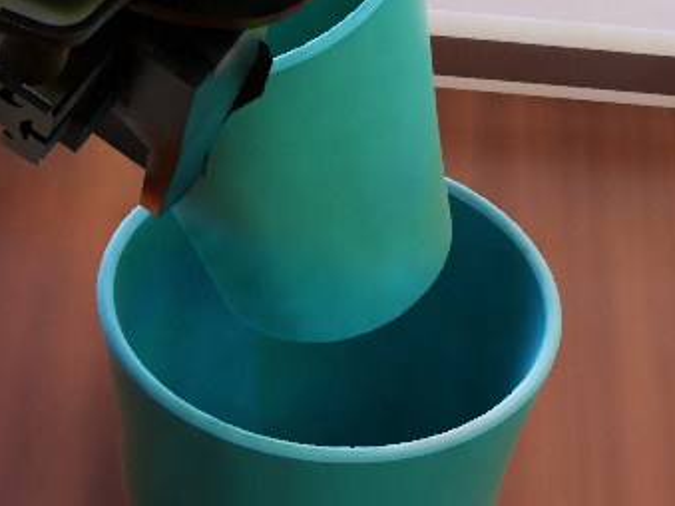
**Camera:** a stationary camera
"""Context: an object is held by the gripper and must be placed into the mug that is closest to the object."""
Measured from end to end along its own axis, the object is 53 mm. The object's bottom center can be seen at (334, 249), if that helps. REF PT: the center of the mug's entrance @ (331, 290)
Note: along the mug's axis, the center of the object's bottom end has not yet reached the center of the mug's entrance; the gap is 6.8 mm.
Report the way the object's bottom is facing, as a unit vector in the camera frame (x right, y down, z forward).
[0.18, 0.72, 0.67]
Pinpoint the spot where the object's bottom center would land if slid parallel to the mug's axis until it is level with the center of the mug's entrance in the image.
(329, 291)
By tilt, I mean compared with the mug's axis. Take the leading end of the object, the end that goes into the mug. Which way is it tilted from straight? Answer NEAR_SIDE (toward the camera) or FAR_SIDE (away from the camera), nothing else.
FAR_SIDE
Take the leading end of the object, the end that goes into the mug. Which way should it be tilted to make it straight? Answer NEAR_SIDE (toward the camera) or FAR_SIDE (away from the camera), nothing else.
NEAR_SIDE
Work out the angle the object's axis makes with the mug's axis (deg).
20
